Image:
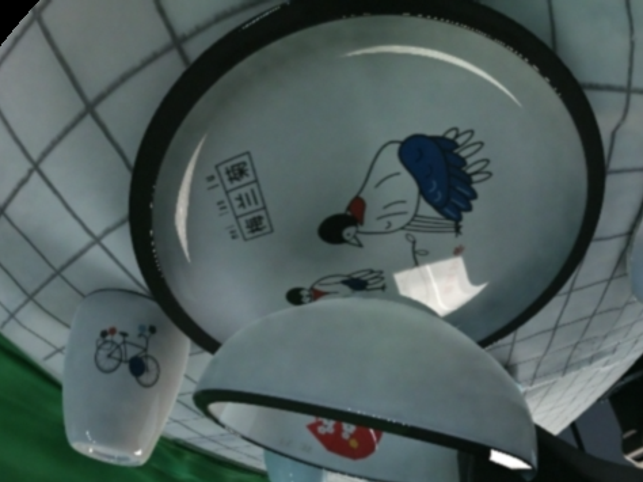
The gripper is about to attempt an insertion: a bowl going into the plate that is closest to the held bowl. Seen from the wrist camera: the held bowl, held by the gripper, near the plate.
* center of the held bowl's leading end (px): (387, 330)
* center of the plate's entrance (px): (385, 273)
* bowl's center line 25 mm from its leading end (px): (374, 388)
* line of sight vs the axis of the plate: 46 deg
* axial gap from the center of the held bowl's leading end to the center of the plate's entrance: 13.3 mm
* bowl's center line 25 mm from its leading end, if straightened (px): (400, 388)
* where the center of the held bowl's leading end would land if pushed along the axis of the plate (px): (381, 304)
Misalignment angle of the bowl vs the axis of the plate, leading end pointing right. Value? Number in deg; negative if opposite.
+22
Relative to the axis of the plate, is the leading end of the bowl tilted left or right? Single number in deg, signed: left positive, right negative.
-22
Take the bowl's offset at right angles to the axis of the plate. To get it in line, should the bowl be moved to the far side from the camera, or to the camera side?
To the camera side, 17.8 mm.
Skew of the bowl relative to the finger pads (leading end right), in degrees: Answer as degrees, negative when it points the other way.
+12
